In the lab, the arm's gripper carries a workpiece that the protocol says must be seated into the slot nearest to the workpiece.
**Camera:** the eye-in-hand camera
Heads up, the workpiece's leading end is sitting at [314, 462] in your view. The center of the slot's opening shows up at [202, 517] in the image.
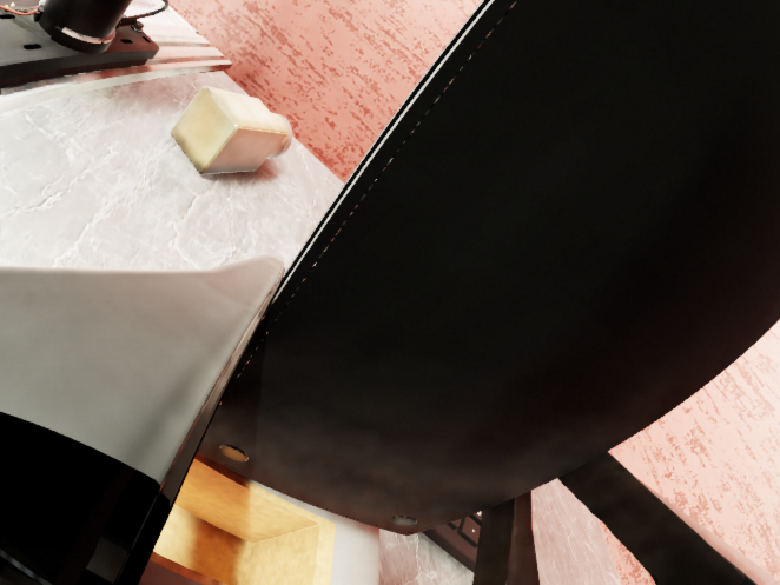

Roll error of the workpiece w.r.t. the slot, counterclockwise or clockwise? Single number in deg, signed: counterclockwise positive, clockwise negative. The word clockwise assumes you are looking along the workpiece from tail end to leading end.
-1
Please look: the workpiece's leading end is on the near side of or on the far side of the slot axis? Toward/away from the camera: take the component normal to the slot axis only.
far side
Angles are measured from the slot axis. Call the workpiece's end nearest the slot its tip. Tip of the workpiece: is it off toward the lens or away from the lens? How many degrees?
Away from the lens, 14°
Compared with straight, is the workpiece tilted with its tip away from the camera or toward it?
It's tilted with its tip away from the camera.
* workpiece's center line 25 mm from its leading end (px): [360, 432]
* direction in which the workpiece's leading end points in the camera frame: [-0.57, 0.68, 0.47]
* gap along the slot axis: 10 mm
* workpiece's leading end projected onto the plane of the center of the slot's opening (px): [292, 473]
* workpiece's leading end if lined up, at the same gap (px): [221, 509]
